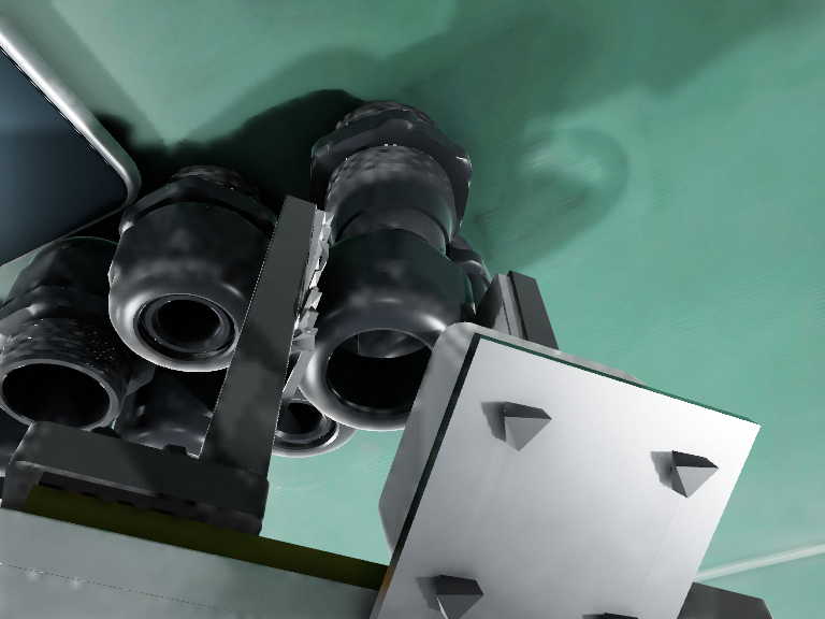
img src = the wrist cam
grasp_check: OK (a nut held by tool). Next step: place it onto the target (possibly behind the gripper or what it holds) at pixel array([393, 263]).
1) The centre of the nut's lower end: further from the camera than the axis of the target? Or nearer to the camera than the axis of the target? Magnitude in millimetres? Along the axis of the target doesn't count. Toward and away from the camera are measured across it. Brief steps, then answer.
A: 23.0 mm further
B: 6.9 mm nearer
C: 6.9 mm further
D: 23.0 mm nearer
Leading end at [382, 301], target at [393, 263]
Gap along the axis ≈ 5.2 mm
Pushed straight on, it lands at [382, 286]
Its miss has a component of 22.2 px further from the camera
Scale that way ≈ 3.21 px/mm
Offset = 22.2 / 3.21 = 6.9 mm
So: C
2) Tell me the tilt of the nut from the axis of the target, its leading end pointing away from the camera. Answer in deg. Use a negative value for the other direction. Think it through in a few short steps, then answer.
If it were straight, the nut would be seen about 44° from end-on
It's seen about 35° from end-on
Its rear end leans 44 - 35 = 9° nearer to the camera, so its leading end points further from the camera
So: 9
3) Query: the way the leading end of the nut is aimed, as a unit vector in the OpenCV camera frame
[-0.03, -0.58, 0.81]
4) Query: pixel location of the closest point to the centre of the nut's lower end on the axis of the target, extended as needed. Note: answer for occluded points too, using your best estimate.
[394, 278]
